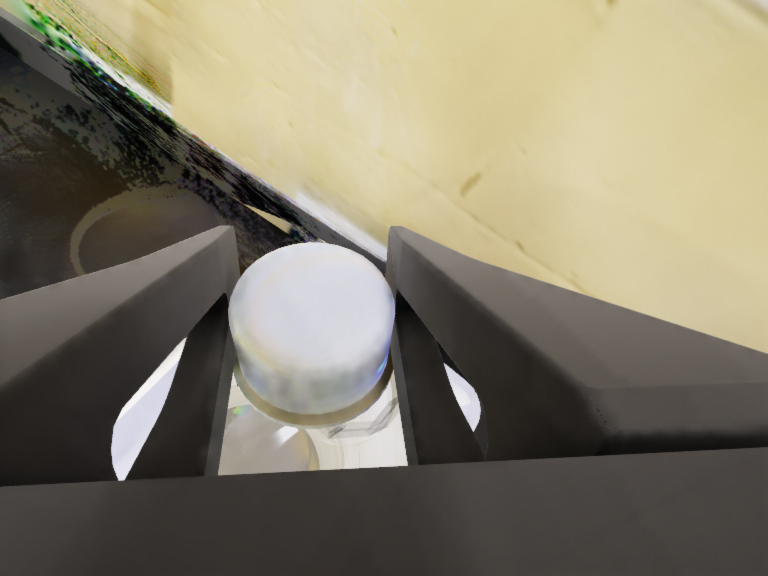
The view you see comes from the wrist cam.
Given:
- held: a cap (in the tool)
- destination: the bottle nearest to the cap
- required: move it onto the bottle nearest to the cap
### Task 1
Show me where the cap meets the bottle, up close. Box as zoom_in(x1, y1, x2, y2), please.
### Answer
zoom_in(140, 130, 530, 520)
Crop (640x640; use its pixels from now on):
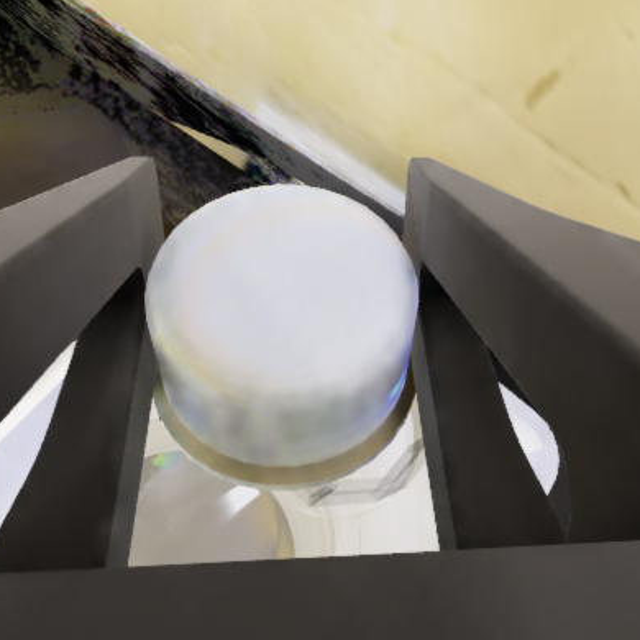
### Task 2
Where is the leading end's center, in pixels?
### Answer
(286, 366)
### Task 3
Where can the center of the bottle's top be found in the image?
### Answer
(362, 398)
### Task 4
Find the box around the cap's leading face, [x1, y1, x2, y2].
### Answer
[152, 264, 417, 490]
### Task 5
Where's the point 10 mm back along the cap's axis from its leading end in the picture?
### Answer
(285, 320)
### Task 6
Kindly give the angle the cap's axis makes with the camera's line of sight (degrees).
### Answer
32
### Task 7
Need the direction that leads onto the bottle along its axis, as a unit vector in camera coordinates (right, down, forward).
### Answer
[-0.30, 0.39, 0.87]
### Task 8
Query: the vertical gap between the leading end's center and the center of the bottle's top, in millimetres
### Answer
6.2
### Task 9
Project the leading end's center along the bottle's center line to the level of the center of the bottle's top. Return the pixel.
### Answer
(277, 380)
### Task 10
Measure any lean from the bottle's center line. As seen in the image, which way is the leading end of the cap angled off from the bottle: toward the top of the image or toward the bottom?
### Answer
bottom
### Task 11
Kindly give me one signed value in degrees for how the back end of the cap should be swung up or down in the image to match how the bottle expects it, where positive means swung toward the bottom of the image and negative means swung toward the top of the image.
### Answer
+15°
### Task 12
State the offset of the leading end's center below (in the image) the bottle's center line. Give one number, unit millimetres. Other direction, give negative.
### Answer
-1.5
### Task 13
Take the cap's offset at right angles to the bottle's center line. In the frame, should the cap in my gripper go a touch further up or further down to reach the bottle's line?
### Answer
down
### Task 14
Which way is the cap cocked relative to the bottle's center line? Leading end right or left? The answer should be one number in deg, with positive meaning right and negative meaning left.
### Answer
12
